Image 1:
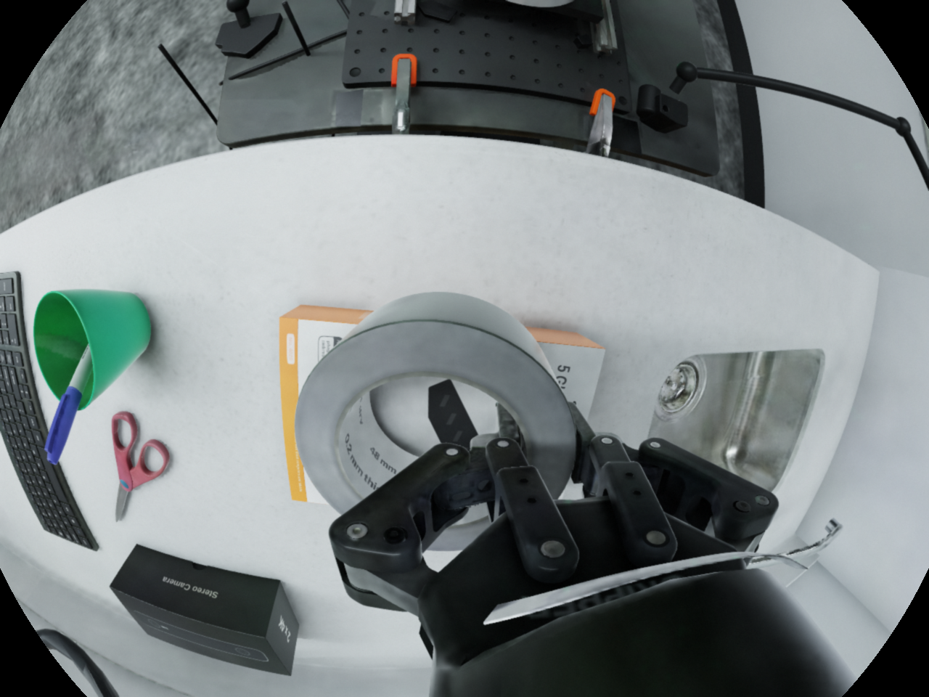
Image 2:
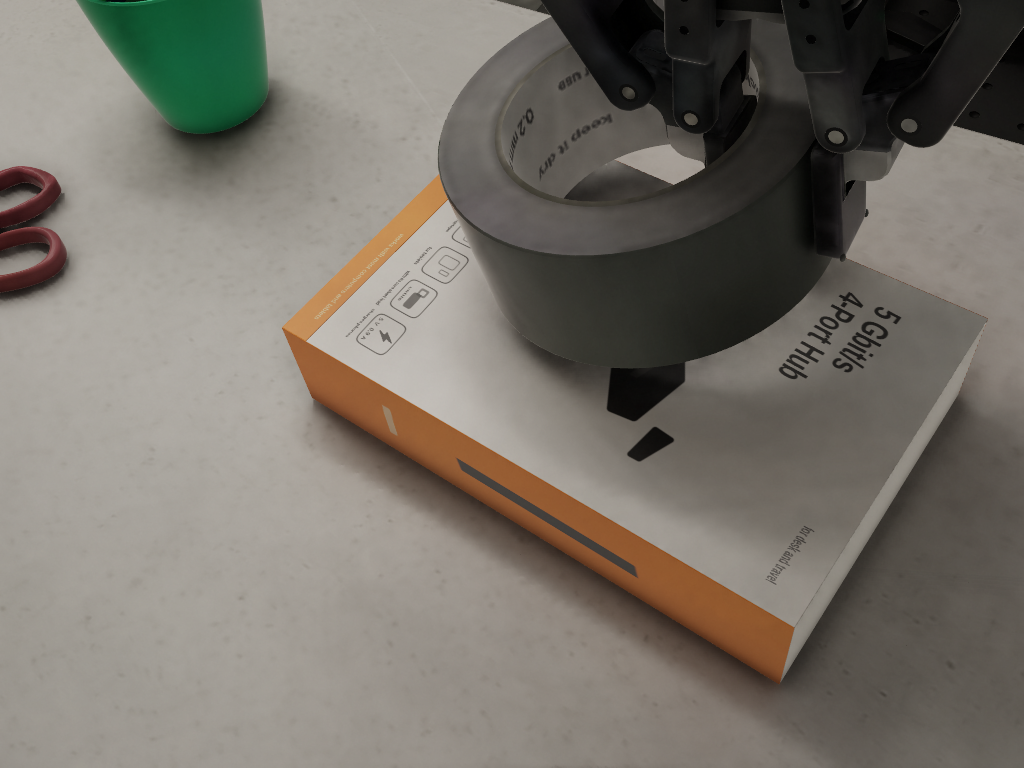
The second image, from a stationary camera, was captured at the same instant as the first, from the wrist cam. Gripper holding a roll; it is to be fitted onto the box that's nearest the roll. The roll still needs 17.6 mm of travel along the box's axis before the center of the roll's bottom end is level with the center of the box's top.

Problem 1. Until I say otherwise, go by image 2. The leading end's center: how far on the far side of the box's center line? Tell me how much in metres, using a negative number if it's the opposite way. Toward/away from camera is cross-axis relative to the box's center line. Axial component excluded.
+0.0263
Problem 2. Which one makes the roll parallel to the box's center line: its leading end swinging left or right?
left
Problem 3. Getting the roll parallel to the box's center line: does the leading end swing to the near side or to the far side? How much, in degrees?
1° to the far side
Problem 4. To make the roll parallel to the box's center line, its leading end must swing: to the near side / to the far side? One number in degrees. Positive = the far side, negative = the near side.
+1
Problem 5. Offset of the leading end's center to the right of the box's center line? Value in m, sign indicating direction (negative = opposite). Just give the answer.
+0.0120
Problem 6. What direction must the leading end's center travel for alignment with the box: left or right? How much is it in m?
0.0120 m left
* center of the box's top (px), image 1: (440, 434)
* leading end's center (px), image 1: (441, 403)
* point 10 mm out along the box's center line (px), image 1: (441, 443)
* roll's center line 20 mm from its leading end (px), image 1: (437, 424)
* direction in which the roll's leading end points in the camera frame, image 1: [0.03, -0.34, 0.94]
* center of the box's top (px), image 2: (621, 323)
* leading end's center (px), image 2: (657, 225)
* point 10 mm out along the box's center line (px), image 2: (621, 303)
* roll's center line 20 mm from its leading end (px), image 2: (645, 180)
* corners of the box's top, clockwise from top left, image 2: (279, 327), (502, 110), (990, 317), (794, 630)
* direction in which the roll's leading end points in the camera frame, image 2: [0.29, 0.58, 0.76]
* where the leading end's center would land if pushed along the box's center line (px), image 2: (657, 261)
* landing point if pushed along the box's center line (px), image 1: (438, 390)
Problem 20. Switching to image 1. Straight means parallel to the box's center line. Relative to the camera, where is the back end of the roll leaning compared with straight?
Away from the camera
